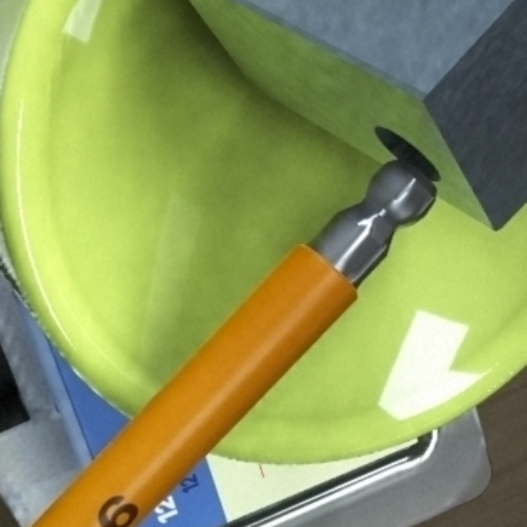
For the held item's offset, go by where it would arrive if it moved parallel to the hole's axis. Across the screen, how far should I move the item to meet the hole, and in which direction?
2.1 mm to the left
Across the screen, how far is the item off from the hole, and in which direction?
2.1 mm to the right
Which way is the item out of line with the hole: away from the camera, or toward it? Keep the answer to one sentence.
It is out of line toward the camera.
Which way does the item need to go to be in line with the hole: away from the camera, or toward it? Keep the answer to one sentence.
It needs to go away from the camera.
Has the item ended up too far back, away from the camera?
No
